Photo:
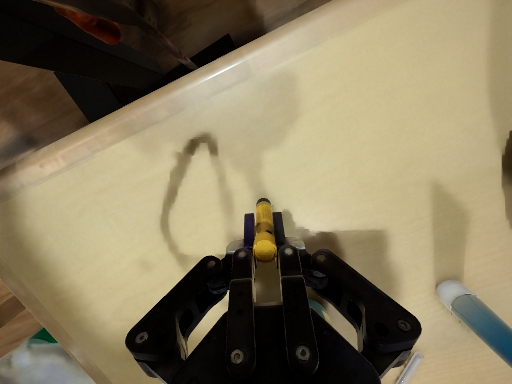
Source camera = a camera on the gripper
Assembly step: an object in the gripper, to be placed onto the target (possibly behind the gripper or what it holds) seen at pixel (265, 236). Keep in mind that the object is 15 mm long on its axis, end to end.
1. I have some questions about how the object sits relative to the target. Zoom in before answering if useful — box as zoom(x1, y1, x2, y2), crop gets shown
zoom(220, 190, 320, 290)
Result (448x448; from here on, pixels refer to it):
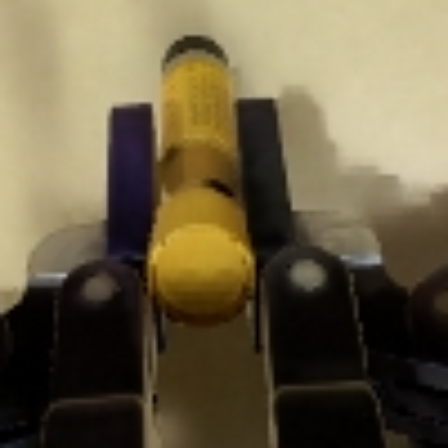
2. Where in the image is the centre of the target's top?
x=203, y=209
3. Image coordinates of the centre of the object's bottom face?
x=199, y=235
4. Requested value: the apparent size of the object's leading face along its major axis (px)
101 px
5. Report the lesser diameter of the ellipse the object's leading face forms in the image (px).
95 px
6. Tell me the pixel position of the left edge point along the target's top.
x=168, y=211
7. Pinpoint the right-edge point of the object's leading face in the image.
x=250, y=233
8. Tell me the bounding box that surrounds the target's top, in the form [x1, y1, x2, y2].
[168, 178, 238, 240]
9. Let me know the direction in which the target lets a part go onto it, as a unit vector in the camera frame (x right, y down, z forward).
[0.01, -0.31, 0.95]
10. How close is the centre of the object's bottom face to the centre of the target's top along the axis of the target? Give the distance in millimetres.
14 mm
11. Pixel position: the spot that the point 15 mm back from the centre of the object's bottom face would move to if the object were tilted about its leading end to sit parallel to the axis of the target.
x=202, y=291
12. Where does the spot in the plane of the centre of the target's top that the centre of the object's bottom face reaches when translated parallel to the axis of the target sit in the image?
x=197, y=193
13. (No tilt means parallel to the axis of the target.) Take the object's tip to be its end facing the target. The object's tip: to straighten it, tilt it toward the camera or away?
Toward, by 9°.
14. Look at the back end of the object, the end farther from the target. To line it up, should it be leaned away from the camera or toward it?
Away
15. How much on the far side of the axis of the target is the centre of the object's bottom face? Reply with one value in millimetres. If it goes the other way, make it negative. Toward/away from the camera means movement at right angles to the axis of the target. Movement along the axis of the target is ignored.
-3
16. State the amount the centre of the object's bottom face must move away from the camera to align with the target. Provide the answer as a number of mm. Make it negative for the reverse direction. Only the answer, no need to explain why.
3
